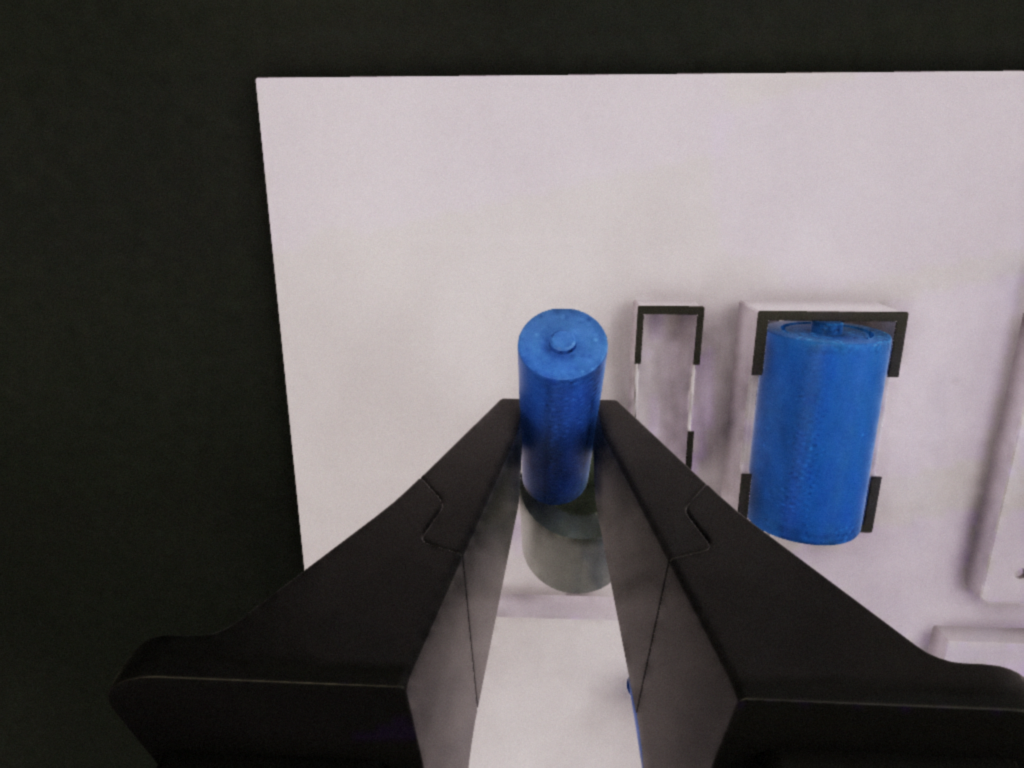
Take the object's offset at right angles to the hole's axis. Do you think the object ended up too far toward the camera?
Yes
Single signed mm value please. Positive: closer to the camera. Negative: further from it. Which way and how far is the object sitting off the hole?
0.8
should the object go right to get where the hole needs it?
yes
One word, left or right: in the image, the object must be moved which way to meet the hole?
right
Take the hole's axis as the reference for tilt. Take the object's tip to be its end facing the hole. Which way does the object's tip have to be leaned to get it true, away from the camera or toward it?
Toward
